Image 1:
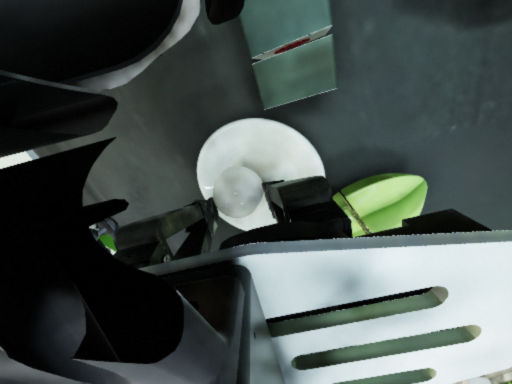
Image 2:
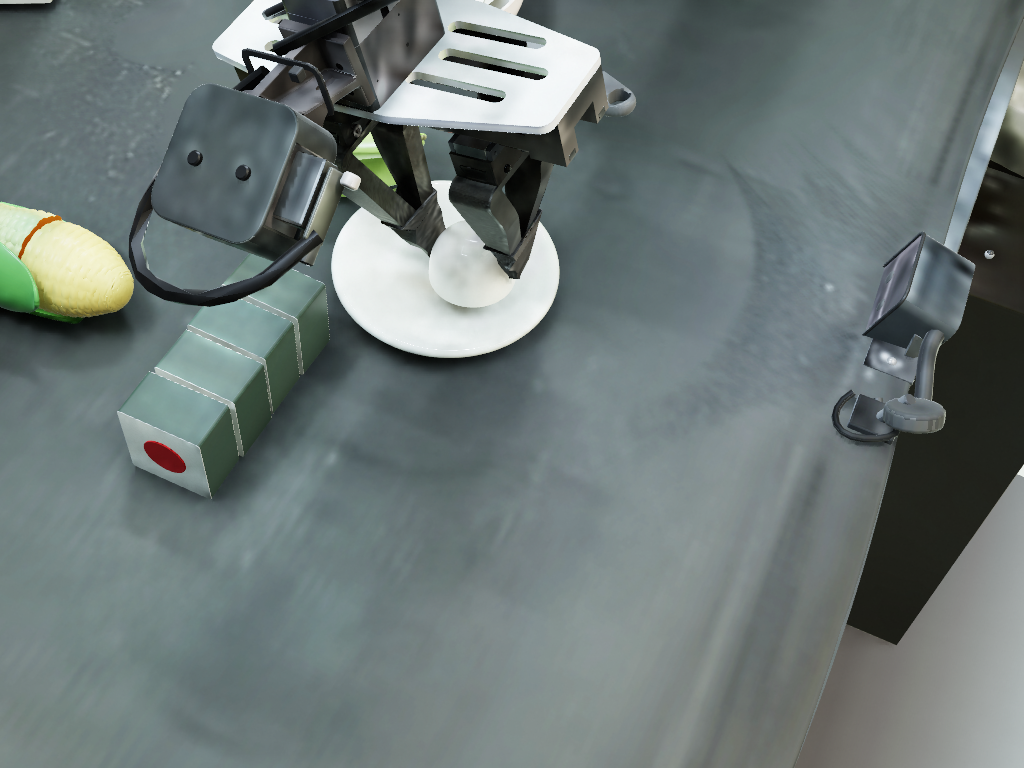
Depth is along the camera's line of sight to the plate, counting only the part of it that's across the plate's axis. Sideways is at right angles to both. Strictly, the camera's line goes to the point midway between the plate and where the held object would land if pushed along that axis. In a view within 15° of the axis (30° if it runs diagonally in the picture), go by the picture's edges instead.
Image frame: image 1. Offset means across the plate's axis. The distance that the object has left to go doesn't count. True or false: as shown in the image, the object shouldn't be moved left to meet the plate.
True

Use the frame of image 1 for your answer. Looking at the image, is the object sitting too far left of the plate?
Yes

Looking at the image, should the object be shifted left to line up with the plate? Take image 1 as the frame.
No

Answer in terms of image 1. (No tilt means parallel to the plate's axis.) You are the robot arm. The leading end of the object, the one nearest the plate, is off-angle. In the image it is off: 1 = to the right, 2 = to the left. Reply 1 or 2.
2

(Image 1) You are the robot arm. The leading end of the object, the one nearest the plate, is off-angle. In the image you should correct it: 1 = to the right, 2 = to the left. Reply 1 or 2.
1

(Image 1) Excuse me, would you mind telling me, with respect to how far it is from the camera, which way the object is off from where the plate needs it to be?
Too far from the camera

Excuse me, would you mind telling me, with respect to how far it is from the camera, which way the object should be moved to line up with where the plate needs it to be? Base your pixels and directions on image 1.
Nearer the camera

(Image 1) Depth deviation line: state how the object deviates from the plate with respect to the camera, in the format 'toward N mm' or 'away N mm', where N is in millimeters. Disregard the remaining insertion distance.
away 7 mm
